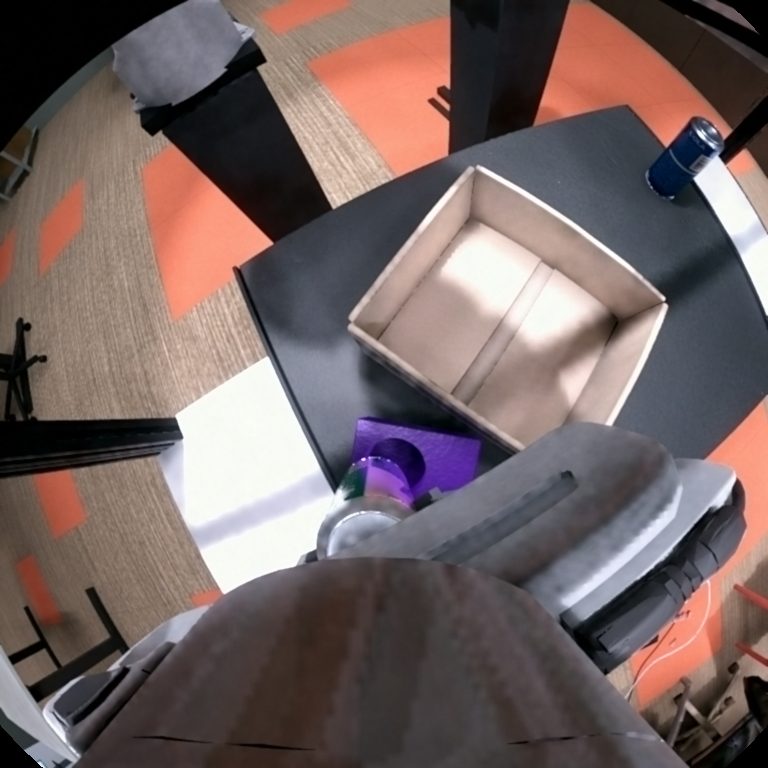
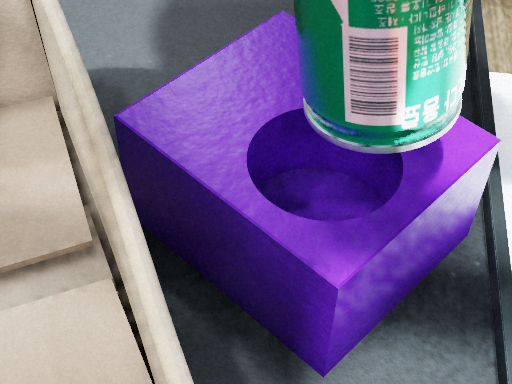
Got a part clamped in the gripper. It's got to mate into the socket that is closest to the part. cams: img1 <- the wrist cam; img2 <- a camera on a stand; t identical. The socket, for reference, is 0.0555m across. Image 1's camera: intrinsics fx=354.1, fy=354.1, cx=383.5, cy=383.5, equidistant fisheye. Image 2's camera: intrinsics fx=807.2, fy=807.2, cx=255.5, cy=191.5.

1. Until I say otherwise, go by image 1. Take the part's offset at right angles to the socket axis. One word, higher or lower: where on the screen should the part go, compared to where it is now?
higher
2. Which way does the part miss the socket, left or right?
left
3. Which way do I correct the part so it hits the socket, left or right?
right
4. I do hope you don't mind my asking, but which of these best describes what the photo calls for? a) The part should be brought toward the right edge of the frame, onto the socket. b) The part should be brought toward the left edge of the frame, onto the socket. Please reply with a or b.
a
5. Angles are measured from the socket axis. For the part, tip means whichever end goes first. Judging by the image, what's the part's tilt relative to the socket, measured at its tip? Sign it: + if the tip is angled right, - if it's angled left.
-8°
